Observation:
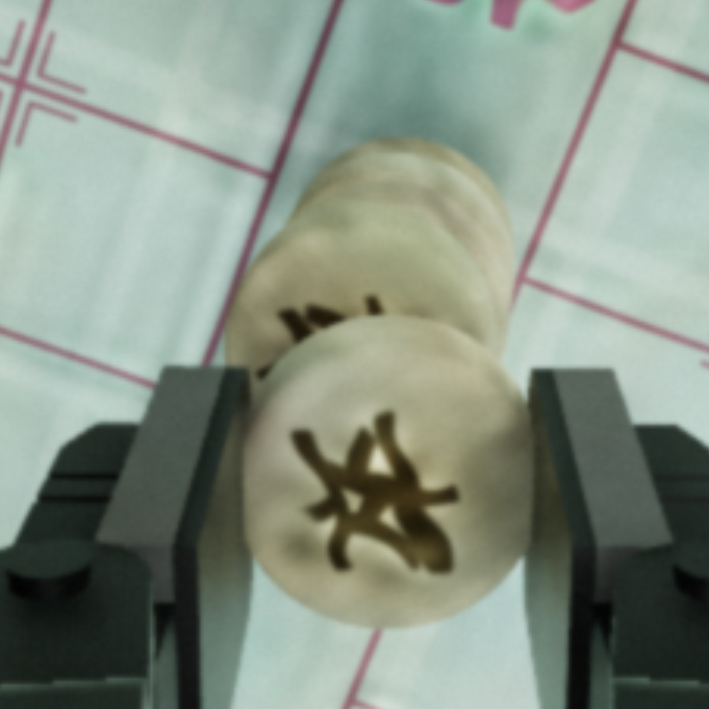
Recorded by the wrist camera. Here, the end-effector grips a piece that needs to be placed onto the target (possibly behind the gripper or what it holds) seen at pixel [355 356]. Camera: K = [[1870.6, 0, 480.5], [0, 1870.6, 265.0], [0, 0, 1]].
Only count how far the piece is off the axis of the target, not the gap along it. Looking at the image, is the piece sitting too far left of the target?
No
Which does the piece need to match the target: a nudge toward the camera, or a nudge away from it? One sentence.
It needs a nudge toward the camera.
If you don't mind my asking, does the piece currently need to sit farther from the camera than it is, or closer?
closer
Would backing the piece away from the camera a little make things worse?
Yes
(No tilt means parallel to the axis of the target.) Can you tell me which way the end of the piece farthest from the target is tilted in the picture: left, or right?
Right
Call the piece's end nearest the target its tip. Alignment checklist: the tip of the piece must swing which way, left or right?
right
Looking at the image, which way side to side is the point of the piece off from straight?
Left
